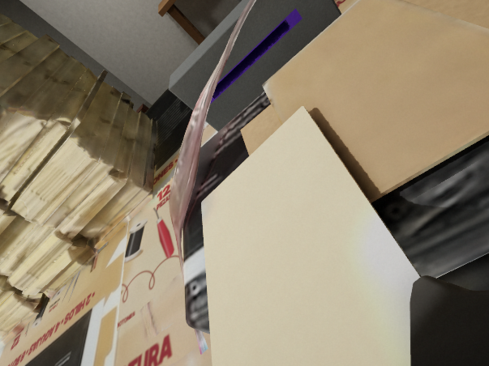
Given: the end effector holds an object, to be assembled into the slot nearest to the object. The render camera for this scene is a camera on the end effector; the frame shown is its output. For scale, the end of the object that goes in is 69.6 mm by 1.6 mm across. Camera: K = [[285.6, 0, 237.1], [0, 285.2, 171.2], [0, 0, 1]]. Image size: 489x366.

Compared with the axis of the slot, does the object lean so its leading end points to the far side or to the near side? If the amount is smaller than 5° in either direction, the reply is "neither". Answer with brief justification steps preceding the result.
If it were straight, the object would be seen about 38° from end-on
It's seen about 39° from end-on
Its back end leans 39 - 38 = 1° to the far side, so its leading end points to the near side
Answer: neither

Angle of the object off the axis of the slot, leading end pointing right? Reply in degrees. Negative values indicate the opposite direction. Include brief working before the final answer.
Leading end at [247, 159]
50 mm back along its center line: [272, 248]
If it were straight, that would be at [270, 248]
The difference has a component of 1.3 px right
At about 2.96 px/mm, that's 1.3 / 2.96 = 0.4 mm
Its back end leans asin(0.4 / 50) = 0° that way
Answer: 0

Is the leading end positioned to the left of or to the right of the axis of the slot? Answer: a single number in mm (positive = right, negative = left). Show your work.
Leading end at [247, 159], slot at [247, 62]
Gap along the axis ≈ 104.5 mm
Pushed straight in, it lands at [226, 75]
Its miss has a component of 24.9 px left
Scale that way ≈ 1.36 px/mm
Offset = 24.9 / 1.36 = 18.3 mm
Answer: -18.3

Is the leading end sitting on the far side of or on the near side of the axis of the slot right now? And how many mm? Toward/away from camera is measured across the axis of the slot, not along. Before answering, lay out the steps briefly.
Leading end at [247, 159], slot at [247, 62]
Gap along the axis ≈ 104.5 mm
Pushed straight in, it lands at [226, 75]
Its miss has a component of 4.9 px to the far side
Scale that way ≈ 1.33 px/mm
Offset = 4.9 / 1.33 = 3.7 mm
Answer: 3.7 mm to the far side

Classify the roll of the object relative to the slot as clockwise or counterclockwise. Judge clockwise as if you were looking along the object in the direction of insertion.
counterclockwise

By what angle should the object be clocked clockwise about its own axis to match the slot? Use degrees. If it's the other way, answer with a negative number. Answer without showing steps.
6

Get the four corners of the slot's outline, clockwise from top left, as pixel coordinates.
[208, 93], [285, 19], [291, 27], [214, 98]

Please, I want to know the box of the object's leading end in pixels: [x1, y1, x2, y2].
[201, 105, 305, 202]

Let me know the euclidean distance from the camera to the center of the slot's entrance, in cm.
22.5 cm

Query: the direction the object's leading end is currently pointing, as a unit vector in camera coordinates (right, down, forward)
[-0.14, -0.64, 0.76]

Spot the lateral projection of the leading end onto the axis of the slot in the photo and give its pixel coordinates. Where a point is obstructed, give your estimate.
[283, 139]
